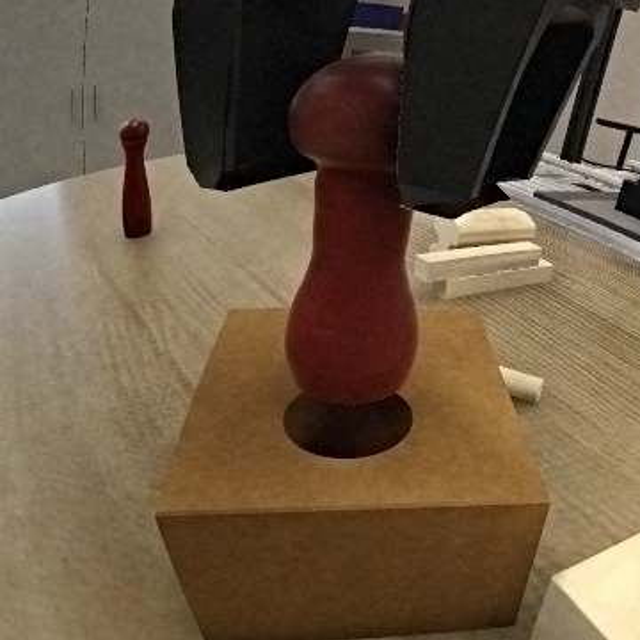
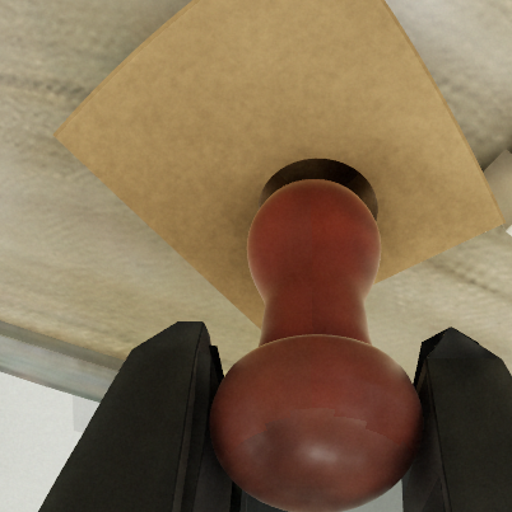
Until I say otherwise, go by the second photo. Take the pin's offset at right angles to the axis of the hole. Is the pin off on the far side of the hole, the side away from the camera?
No
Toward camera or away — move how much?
2 mm away from the camera.
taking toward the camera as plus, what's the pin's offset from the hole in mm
+2 mm
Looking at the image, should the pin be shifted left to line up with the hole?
No
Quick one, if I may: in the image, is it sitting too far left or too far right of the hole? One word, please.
left
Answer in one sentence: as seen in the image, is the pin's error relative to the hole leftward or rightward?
Its error is leftward.
